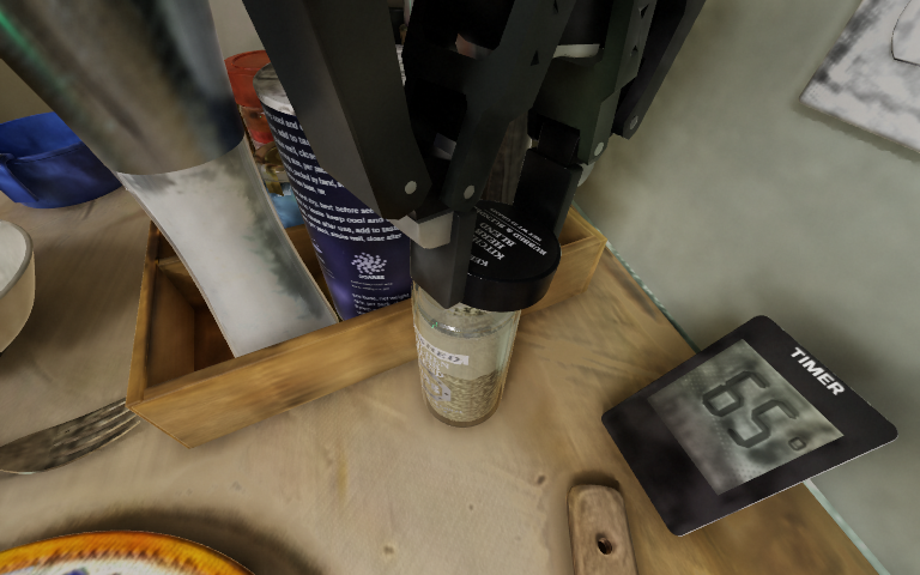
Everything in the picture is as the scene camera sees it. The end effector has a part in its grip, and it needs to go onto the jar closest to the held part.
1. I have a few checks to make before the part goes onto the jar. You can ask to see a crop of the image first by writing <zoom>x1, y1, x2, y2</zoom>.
<zoom>370, 100, 660, 390</zoom>
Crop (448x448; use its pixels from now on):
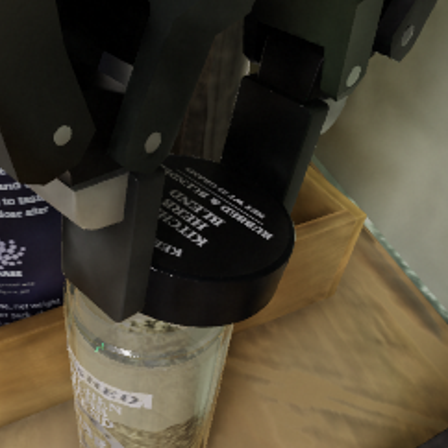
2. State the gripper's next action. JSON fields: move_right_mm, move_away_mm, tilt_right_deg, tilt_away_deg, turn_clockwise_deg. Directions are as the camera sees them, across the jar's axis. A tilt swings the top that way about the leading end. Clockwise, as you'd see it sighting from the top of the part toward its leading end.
{"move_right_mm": -7.7, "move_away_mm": -0.8, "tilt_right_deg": -7, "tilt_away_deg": -3, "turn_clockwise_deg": 0}
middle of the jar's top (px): (151,269)
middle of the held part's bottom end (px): (182,254)
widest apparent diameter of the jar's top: 171 px
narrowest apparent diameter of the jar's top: 121 px
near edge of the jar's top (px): (144,336)
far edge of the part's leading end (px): (185,198)
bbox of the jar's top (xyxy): [65, 214, 236, 336]
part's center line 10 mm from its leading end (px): (191,223)
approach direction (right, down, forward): [-0.02, 0.68, 0.73]
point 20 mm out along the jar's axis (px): (154,209)
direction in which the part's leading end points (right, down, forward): [-0.15, 0.70, 0.70]
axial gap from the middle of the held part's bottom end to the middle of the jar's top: 5 mm
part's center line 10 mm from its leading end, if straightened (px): (186,224)
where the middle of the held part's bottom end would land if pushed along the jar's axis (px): (181,269)
